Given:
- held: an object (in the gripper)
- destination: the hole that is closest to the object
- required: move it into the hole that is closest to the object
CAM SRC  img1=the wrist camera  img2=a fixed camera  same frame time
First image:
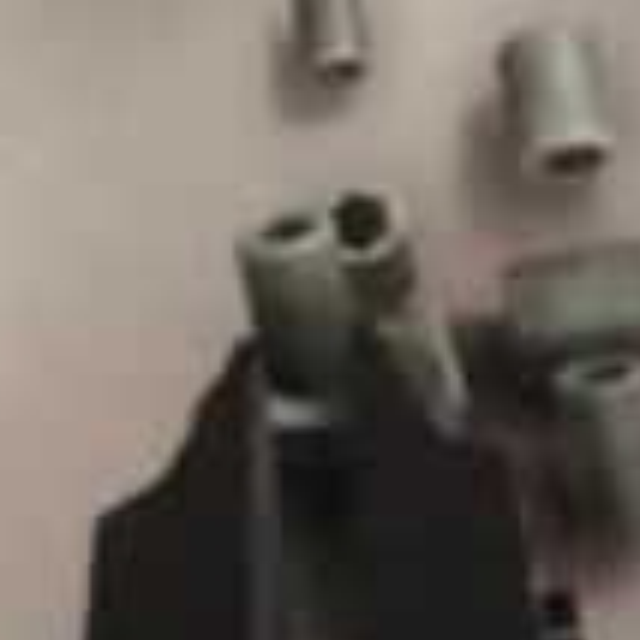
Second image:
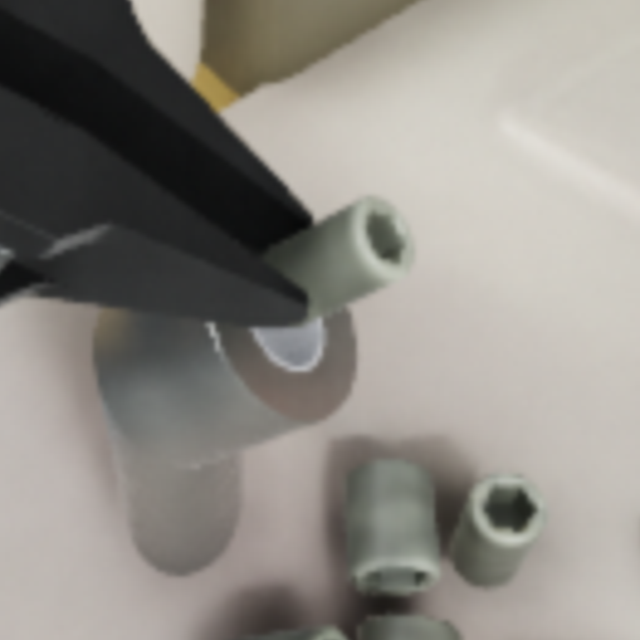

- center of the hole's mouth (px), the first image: [317, 395]
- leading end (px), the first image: [314, 379]
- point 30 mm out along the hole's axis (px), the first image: [257, 120]
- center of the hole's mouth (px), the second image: [286, 319]
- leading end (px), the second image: [281, 290]
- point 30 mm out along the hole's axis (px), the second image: [490, 225]
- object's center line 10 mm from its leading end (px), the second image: [343, 258]
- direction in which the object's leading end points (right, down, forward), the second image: [-0.64, 0.29, 0.71]
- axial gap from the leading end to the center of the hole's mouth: 4.6 mm
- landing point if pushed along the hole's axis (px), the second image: [254, 303]
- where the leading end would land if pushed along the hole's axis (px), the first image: [323, 420]
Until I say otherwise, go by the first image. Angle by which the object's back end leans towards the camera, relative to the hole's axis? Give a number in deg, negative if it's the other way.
2.3
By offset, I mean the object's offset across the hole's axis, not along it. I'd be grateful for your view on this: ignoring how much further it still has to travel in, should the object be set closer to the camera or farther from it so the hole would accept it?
farther
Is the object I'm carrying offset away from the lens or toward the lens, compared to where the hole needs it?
It's offset toward the lens.
